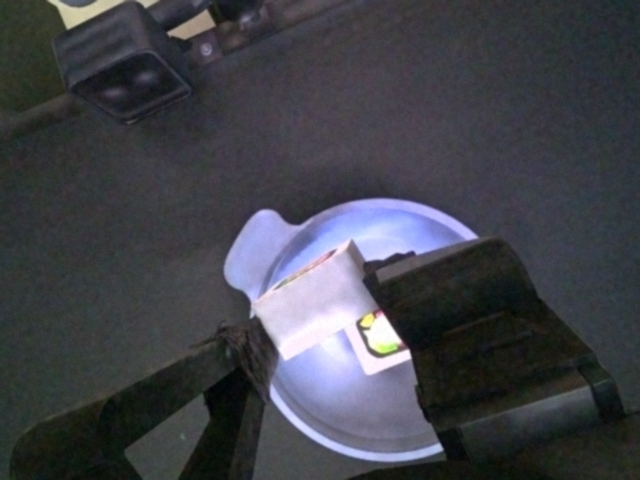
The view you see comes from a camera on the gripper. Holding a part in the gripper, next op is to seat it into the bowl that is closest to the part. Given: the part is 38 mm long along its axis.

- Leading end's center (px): (327, 283)
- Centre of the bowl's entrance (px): (380, 335)
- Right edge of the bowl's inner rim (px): (511, 345)
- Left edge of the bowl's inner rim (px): (256, 325)
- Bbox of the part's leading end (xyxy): [276, 237, 379, 326]
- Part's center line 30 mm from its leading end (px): (317, 301)
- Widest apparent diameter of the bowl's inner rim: 252 px
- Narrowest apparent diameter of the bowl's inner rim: 242 px
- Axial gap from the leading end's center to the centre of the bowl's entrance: 12.6 mm
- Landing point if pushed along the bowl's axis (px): (329, 276)
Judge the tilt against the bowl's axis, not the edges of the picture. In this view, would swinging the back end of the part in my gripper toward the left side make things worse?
Yes
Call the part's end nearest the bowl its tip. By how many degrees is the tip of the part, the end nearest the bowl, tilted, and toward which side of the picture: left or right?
2° to the right
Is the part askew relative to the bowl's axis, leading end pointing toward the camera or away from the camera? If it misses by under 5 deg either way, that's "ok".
ok
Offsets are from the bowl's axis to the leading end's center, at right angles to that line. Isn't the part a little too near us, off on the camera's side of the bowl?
Yes
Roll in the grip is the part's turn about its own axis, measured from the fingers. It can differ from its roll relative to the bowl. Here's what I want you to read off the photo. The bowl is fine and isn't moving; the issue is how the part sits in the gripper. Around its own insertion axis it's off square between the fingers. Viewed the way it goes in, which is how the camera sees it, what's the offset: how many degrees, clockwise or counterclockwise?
8 degrees counterclockwise
